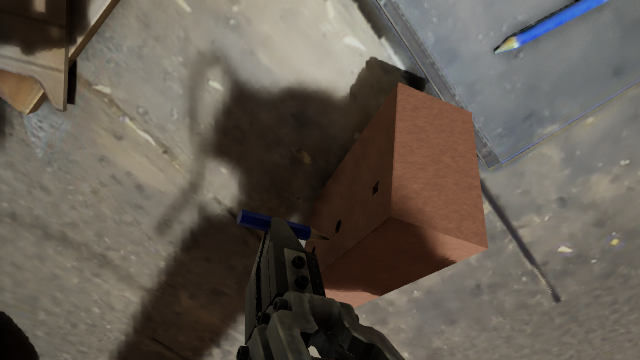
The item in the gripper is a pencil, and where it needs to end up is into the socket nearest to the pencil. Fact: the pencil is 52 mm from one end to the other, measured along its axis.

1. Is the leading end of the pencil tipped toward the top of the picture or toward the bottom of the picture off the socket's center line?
up

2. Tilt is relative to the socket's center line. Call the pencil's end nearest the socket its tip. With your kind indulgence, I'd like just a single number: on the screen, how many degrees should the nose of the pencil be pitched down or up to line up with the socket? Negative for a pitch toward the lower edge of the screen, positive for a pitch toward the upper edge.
-2.3°

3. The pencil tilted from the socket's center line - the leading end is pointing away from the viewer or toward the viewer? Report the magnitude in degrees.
away, 15.1 deg

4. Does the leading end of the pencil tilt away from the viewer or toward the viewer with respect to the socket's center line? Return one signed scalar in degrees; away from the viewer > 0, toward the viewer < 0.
+15.1
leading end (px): [328, 238]
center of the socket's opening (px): [338, 226]
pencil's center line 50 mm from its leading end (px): [243, 217]
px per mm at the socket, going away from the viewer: 0.5
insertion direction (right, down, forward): [0.93, 0.31, 0.18]
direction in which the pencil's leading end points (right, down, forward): [0.85, 0.28, 0.43]
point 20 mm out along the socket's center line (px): [304, 215]
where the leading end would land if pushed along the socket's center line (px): [332, 240]
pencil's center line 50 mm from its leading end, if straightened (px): [241, 212]
